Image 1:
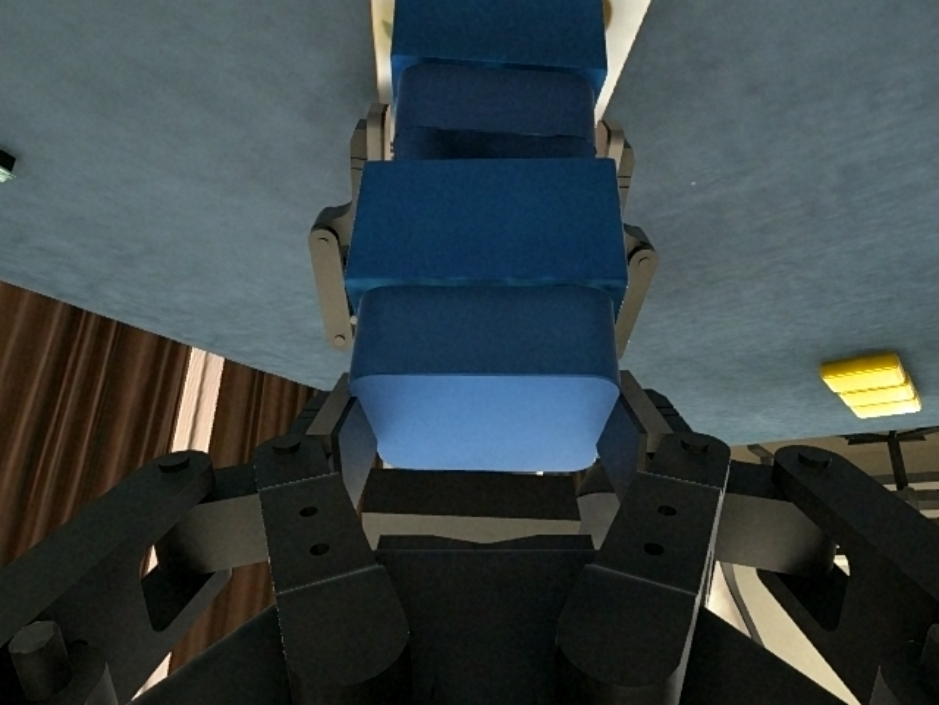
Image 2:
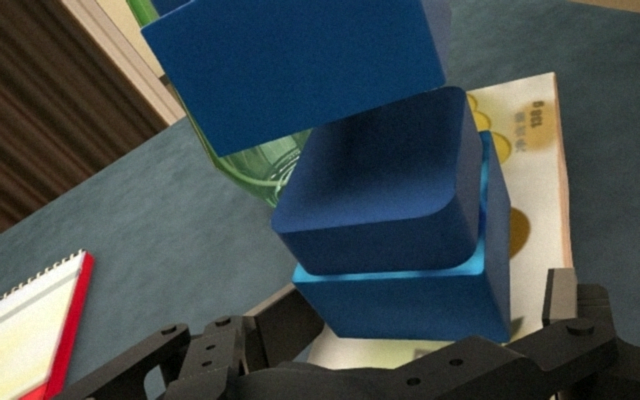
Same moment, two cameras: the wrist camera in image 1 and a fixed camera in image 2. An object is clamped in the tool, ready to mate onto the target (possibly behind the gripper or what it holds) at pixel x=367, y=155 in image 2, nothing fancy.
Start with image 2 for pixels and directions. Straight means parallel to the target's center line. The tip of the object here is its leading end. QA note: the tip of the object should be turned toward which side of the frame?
Right

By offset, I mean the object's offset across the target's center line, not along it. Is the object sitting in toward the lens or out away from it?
out

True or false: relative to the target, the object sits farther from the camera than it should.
True

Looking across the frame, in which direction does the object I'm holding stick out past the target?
To the right.

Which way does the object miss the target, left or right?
right

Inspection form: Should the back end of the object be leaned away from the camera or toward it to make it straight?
The back end should be leaned 8.7° toward the camera.

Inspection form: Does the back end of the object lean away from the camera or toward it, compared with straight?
The back end leans 8.7° away from the camera.
